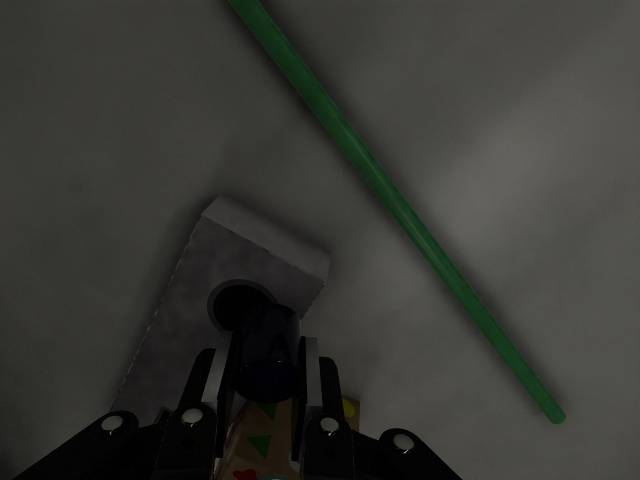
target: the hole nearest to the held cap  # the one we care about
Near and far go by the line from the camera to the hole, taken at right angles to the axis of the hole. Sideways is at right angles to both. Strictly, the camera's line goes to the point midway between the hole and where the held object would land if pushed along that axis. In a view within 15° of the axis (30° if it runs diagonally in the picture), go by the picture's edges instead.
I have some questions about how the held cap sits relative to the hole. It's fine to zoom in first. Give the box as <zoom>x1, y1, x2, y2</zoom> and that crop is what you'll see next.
<zoom>160, 210, 390, 440</zoom>
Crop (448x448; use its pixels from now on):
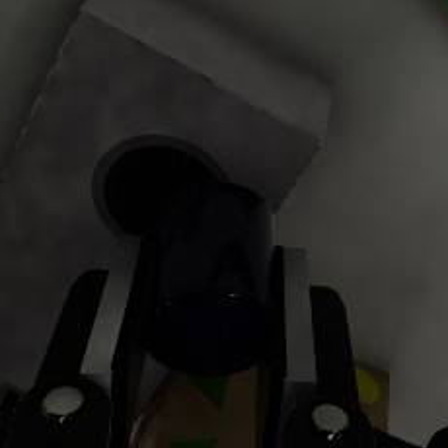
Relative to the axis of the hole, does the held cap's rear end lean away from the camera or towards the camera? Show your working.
Leading end at [216, 223]
20 mm back along its center line: [211, 306]
If it were straight, that would be at [193, 292]
The difference has a component of 8.9 px away from the camera
At about 4.47 px/mm, that's 8.9 / 4.47 = 2.0 mm
Its rear end leans asin(2.0 / 20) = 6° that way, so its leading end points towards the camera
Final answer: Away
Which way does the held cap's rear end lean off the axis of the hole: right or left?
Right
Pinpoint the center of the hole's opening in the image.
[163, 198]
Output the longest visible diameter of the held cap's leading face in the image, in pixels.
115
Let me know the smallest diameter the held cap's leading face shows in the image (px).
82
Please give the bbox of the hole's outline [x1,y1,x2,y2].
[103, 145, 222, 247]
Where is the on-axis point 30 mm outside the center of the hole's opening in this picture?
[116, 298]
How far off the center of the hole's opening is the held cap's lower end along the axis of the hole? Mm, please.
6.7 mm
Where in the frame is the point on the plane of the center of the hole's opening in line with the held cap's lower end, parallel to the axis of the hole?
[223, 203]
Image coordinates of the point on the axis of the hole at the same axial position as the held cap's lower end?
[154, 217]
